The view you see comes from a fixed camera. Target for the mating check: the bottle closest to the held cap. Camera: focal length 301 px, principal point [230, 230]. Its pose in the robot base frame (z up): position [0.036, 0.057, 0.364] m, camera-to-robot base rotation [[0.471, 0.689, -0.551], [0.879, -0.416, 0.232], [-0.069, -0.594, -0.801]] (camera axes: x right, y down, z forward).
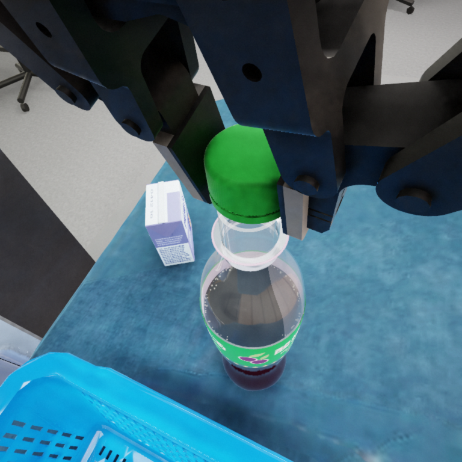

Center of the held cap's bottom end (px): [253, 188]
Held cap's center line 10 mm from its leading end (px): [252, 166]
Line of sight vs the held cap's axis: 42 degrees
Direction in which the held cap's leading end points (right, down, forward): [0.09, 0.56, 0.82]
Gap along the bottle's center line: 12 mm
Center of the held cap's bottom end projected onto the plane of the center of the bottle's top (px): [253, 211]
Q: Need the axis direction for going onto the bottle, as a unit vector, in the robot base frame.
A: [0.00, 0.00, -1.00]
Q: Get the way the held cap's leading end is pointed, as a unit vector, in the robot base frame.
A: [-0.02, 0.03, -1.00]
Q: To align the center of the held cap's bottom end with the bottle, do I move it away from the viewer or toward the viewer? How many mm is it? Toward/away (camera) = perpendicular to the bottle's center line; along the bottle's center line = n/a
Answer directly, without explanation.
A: 3 mm away
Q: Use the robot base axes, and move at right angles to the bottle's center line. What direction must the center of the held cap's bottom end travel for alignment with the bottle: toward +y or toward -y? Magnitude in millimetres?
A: 0 mm
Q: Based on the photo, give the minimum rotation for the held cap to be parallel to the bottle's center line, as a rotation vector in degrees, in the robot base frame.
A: [-2, -1, 0]
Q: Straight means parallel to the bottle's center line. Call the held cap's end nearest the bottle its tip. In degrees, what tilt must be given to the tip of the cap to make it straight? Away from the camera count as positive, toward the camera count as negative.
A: -2°
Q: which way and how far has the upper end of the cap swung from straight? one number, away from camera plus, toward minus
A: -2°
